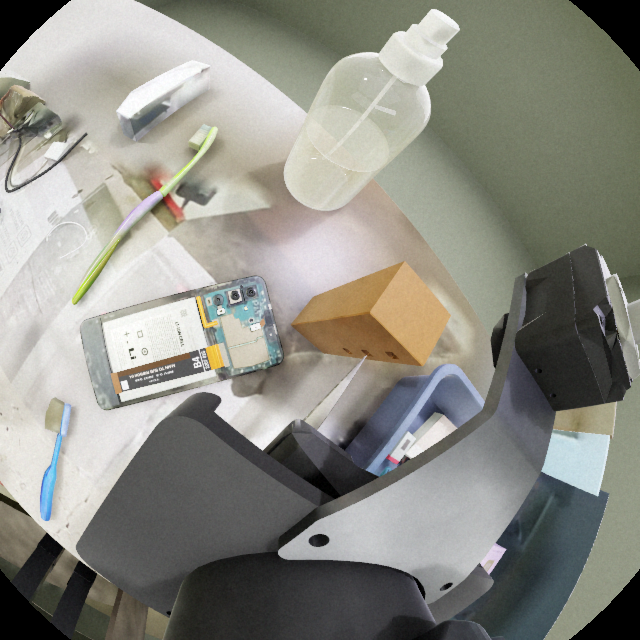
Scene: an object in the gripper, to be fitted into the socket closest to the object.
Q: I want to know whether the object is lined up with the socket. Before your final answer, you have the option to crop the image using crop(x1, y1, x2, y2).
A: crop(300, 310, 400, 410)
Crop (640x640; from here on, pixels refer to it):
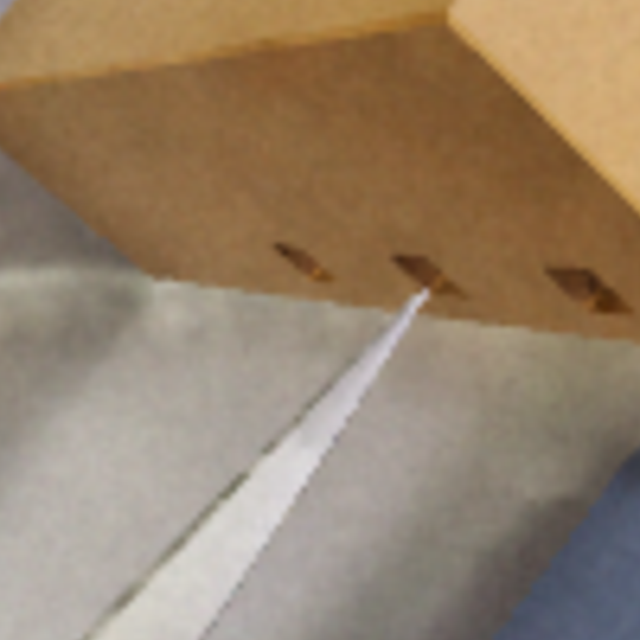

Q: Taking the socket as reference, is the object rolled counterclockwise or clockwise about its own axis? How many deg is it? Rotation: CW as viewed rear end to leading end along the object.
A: Unclear from this view: somewhere between 5° clockwise and 40° counterclockwise. A closer look or another angle would help.

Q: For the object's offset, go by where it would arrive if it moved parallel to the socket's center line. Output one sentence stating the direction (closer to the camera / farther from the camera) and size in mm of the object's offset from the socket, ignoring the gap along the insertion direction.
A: The object is 3.9 mm closer to the camera.

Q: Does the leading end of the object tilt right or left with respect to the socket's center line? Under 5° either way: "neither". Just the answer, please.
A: neither

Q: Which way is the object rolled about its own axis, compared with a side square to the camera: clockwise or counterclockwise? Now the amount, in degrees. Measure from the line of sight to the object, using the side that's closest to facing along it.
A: Unclear from this view: somewhere between 24° clockwise and 22° counterclockwise. I'd look again from closer, or from another side.
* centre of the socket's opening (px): (428, 276)
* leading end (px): (419, 294)
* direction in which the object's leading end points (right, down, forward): [0.63, -0.73, 0.26]
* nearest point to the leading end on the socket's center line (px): (410, 302)
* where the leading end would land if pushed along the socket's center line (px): (438, 268)
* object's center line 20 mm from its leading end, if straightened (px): (289, 480)
